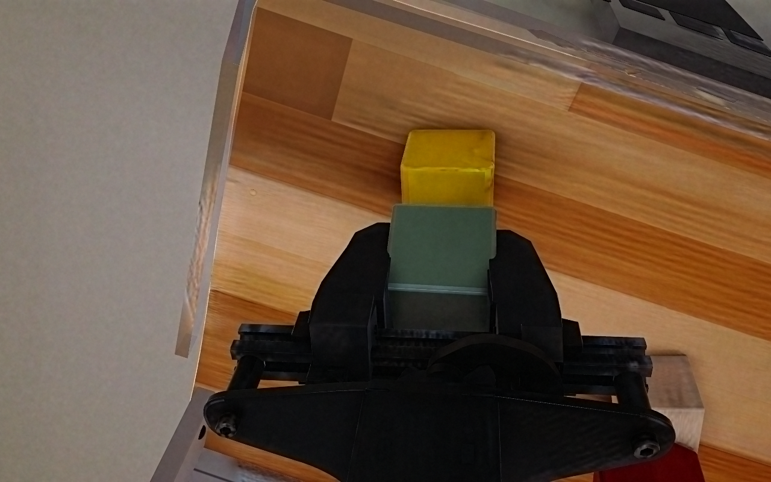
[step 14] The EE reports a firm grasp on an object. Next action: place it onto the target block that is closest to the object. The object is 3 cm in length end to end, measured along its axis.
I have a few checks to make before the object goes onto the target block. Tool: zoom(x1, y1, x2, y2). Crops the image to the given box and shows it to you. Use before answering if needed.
zoom(290, 110, 540, 360)
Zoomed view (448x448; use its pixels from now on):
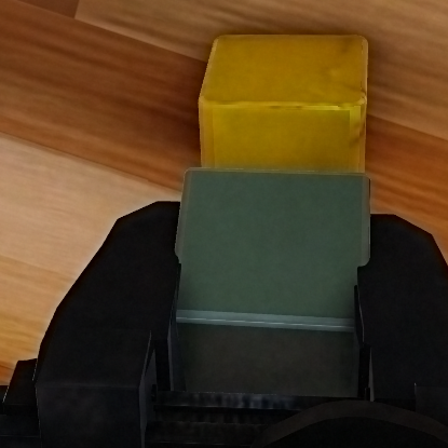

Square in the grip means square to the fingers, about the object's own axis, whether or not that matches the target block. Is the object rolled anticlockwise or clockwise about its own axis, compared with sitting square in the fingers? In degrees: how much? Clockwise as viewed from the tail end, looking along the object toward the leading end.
1 degree clockwise

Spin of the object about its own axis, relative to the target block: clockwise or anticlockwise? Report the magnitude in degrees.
2 degrees clockwise

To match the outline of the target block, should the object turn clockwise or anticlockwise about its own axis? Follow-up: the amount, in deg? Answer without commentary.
2 degrees anticlockwise

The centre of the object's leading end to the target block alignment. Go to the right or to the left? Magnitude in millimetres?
0 mm

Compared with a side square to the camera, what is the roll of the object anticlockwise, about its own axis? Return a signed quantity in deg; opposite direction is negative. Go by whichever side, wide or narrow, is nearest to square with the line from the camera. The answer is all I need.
3

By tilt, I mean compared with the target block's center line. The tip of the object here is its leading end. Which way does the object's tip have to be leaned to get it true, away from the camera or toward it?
Away

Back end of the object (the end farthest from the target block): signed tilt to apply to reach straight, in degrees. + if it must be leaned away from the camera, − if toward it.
-18°

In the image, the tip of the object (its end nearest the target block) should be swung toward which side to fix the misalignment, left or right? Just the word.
right
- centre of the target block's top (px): (281, 178)
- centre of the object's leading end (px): (277, 224)
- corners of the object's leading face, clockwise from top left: (185, 161), (371, 169), (360, 281), (193, 272)
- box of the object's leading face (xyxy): [185, 161, 371, 281]
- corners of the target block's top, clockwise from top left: (199, 102), (364, 104), (359, 249), (206, 245)
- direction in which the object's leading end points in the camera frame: [0.11, -0.78, 0.62]
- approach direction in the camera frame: [0.14, -0.55, 0.82]
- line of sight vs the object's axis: 51 degrees
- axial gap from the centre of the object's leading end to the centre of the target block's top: 15 mm
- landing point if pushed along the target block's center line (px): (282, 179)
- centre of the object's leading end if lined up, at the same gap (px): (275, 223)
